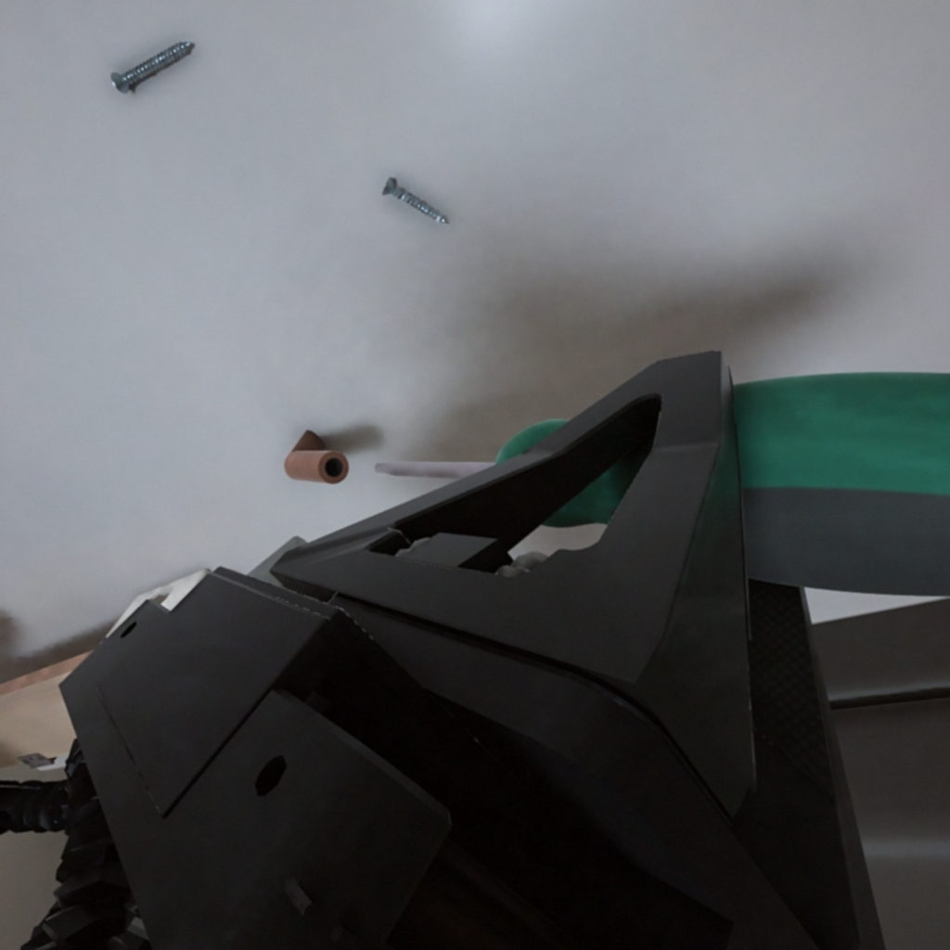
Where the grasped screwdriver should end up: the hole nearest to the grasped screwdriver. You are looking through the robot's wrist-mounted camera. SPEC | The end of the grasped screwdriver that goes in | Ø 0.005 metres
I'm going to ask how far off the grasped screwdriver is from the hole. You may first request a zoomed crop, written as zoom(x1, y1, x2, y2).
zoom(290, 380, 470, 560)
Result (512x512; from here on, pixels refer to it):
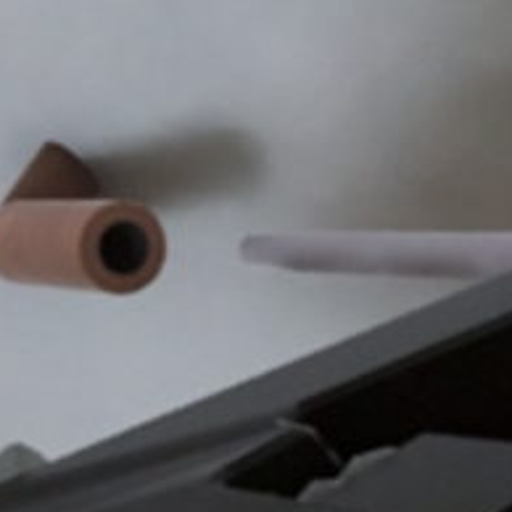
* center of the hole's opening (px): (123, 248)
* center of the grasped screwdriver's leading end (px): (241, 249)
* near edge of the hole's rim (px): (98, 246)
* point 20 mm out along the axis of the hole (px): (184, 251)
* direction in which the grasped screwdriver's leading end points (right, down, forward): [-0.63, -0.02, 0.78]
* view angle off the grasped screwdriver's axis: 29 deg
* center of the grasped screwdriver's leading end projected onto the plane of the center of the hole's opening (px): (100, 242)
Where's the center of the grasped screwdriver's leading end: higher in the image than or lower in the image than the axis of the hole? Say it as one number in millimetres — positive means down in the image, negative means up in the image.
-1
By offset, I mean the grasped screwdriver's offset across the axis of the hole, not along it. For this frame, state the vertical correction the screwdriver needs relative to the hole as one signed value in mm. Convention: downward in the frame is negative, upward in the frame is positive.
-1 mm
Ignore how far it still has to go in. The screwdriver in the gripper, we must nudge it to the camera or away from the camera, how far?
Away from the camera, 4 mm.
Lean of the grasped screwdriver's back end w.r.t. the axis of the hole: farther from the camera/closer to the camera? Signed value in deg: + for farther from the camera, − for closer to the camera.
0
